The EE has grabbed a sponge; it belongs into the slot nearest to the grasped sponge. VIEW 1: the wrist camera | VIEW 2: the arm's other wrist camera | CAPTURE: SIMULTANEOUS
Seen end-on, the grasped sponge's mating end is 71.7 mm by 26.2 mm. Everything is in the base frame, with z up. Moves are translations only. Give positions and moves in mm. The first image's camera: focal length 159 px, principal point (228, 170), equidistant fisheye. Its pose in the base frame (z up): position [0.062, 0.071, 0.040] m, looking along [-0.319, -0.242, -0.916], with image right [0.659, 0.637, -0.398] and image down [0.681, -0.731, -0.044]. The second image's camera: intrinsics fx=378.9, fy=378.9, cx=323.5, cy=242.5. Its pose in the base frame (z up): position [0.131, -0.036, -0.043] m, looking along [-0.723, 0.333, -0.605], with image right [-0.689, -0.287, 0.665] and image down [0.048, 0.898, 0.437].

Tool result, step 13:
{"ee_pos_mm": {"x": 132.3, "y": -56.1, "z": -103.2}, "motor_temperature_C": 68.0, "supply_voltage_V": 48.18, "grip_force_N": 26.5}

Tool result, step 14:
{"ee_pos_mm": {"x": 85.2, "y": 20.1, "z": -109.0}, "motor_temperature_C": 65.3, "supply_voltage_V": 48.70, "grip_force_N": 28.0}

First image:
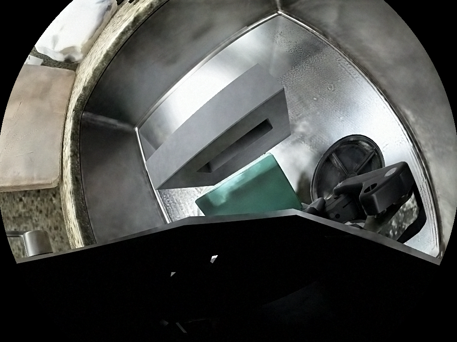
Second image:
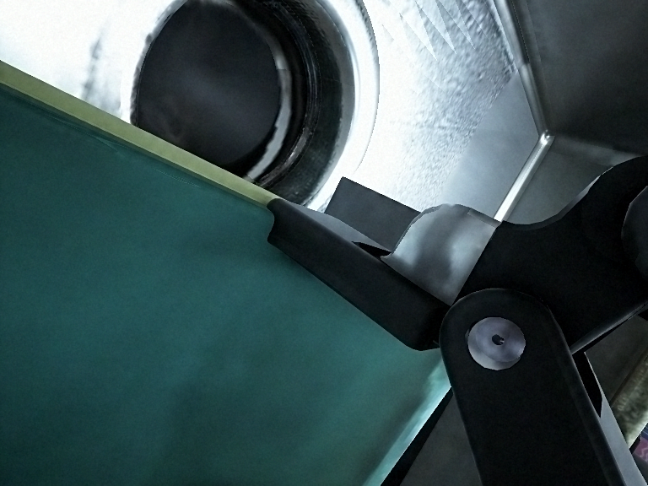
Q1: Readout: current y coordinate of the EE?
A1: 20.1 mm
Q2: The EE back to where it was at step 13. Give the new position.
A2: {"x": 132.3, "y": -56.1, "z": -103.2}
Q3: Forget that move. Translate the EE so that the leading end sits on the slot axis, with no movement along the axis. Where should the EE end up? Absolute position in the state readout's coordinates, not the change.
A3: {"x": 88.4, "y": 32.8, "z": -112.8}
